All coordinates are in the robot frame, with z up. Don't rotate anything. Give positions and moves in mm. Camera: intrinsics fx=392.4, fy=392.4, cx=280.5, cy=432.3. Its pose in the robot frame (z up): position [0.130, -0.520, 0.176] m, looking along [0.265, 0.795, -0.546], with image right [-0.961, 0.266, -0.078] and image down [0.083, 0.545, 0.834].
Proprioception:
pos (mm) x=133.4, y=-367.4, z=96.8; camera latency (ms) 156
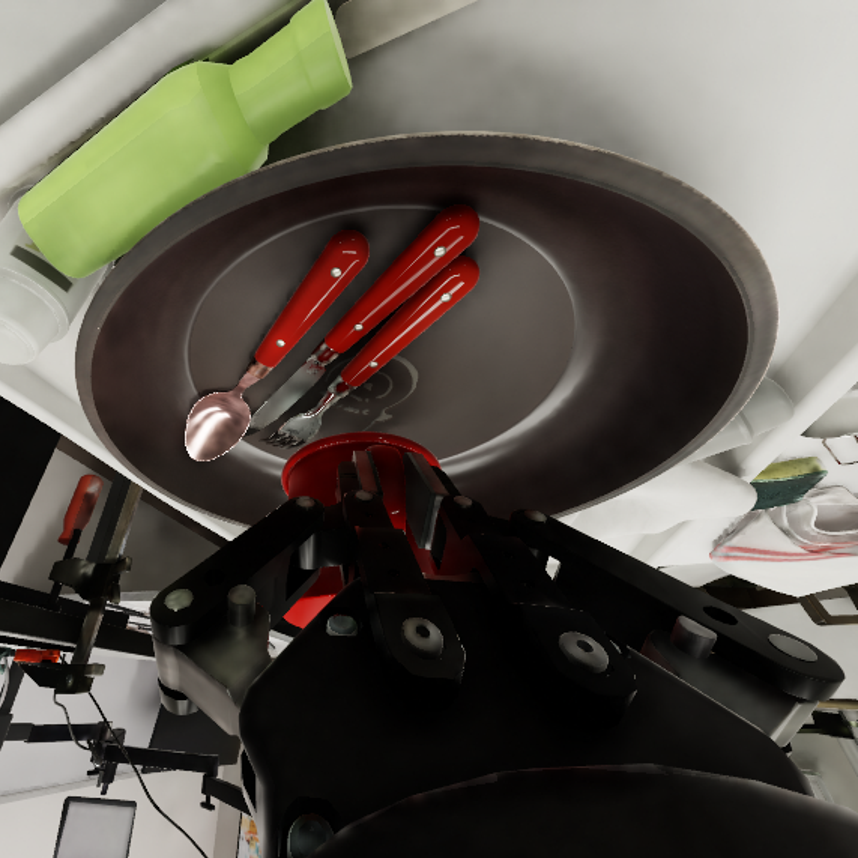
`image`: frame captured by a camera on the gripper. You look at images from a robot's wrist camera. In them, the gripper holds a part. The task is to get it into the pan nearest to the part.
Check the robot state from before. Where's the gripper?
x=133.4, y=-367.4, z=96.8

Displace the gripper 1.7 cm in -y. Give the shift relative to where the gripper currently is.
x=0.0, y=-17.0, z=0.0

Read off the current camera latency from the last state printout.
156 ms
